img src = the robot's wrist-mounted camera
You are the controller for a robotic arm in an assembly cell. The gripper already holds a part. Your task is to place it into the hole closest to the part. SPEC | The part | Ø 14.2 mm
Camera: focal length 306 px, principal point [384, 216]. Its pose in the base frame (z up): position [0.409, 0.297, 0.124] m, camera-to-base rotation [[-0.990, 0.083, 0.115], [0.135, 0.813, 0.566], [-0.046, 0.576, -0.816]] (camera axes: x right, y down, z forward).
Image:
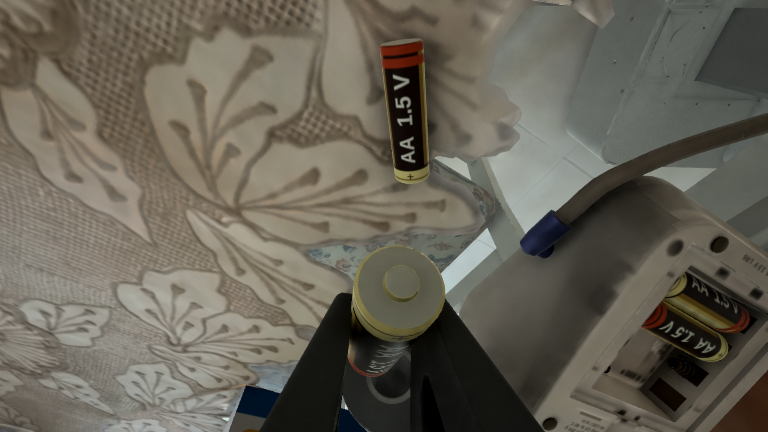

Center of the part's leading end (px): [371, 349]
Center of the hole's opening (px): [392, 373]
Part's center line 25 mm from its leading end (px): [382, 325]
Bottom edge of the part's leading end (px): [371, 377]
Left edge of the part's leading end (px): [346, 348]
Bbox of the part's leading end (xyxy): [346, 323, 396, 377]
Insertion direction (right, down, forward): [0.03, 0.62, 0.78]
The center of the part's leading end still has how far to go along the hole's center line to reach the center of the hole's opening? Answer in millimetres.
Unclear from nearly end-on: about 26 to 40 mm. A side view would help.
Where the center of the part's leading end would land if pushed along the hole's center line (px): [376, 372]
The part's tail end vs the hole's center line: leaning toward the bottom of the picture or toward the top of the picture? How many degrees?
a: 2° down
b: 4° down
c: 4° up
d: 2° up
b
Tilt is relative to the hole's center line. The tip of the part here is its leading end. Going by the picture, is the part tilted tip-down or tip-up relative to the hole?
tip-up
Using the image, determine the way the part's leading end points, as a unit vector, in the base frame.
[0.26, 0.90, -0.34]
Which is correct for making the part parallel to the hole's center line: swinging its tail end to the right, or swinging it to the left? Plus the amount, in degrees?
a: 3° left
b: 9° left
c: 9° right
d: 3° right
b
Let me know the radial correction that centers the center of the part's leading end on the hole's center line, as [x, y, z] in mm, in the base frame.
[-5.4, 0.7, 0.2]
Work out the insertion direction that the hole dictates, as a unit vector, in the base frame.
[0.11, 0.95, -0.28]
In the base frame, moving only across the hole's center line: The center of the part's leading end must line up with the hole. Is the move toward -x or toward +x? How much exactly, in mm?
5 mm -x
